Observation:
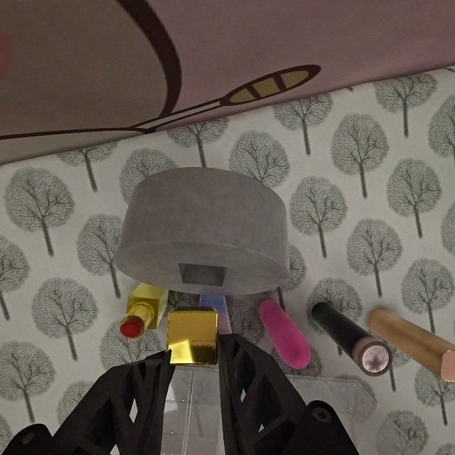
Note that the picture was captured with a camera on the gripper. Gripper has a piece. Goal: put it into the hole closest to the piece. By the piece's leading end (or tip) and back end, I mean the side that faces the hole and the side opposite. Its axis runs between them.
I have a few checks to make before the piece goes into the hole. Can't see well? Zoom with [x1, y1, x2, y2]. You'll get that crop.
[110, 230, 270, 390]
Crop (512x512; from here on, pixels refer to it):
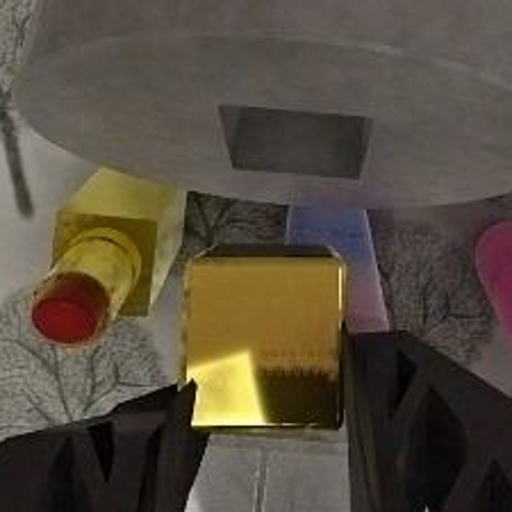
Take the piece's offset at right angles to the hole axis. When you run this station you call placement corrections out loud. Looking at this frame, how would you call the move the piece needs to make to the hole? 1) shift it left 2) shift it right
2
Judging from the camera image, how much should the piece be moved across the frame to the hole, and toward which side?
2.2 mm toward the right
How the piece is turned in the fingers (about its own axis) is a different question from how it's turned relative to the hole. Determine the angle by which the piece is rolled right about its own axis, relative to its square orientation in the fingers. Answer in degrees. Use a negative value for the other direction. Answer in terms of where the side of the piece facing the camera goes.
-1
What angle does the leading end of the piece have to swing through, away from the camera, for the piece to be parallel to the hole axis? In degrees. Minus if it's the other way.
13
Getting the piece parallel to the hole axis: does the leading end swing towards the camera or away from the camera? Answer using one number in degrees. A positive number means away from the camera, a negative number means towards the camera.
13
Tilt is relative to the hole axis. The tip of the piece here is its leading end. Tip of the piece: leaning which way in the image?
Left
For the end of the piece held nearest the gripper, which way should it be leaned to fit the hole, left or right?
left
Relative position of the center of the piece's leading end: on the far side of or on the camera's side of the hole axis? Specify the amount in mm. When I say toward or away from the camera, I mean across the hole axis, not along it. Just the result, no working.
0.1 mm to the camera's side
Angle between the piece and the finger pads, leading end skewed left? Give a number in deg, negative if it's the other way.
-2
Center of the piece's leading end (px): (270,249)
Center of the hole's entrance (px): (296,146)
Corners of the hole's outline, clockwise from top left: (216,103), (375,117), (358,179), (232,169)
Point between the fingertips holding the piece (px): (264,323)
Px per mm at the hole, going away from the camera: 1.8
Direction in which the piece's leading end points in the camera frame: [0.01, -0.97, 0.24]
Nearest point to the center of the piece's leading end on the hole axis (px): (285,250)
